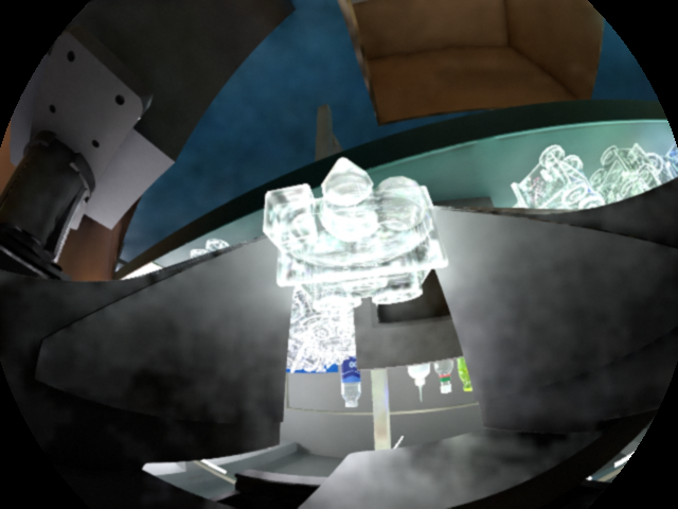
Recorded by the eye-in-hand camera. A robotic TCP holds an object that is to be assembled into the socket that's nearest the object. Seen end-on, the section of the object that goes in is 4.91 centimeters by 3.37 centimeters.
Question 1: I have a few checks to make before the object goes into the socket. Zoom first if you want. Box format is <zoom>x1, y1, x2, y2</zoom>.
<zoom>240, 100, 560, 420</zoom>
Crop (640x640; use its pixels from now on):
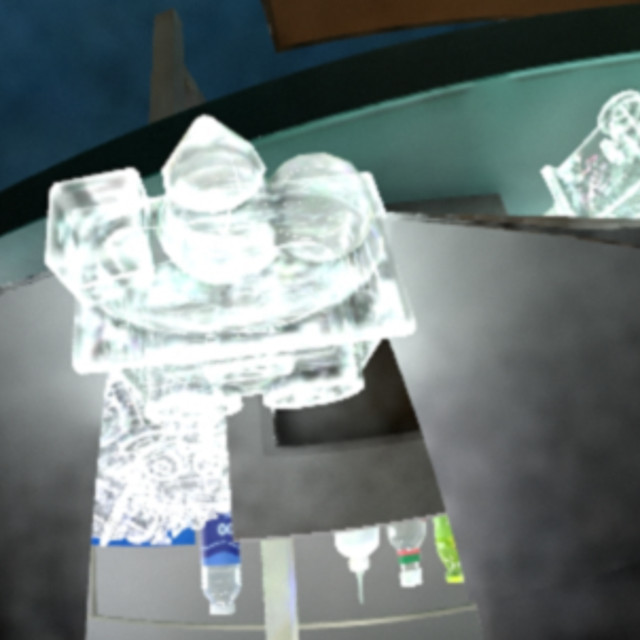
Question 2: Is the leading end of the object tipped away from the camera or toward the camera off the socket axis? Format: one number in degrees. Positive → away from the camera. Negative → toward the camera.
3
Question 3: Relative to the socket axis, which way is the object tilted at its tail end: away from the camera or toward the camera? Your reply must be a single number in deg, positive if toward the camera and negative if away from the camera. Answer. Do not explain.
3
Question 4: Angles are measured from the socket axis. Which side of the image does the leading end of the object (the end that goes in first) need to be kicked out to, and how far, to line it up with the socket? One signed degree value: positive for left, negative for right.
-2°
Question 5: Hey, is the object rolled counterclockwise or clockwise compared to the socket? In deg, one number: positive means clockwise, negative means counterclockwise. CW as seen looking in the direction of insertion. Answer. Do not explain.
-2
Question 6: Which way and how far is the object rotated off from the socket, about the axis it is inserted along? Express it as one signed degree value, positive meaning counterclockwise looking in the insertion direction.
+2°
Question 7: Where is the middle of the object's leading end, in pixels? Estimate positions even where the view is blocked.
(248, 350)
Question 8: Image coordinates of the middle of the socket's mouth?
(358, 376)
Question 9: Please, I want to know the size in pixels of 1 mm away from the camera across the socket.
3.3
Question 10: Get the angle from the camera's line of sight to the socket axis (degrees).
19
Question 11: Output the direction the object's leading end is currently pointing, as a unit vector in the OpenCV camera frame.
[0.17, 0.39, 0.90]
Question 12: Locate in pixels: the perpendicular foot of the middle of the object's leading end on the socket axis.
(369, 345)
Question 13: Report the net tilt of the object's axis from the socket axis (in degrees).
3
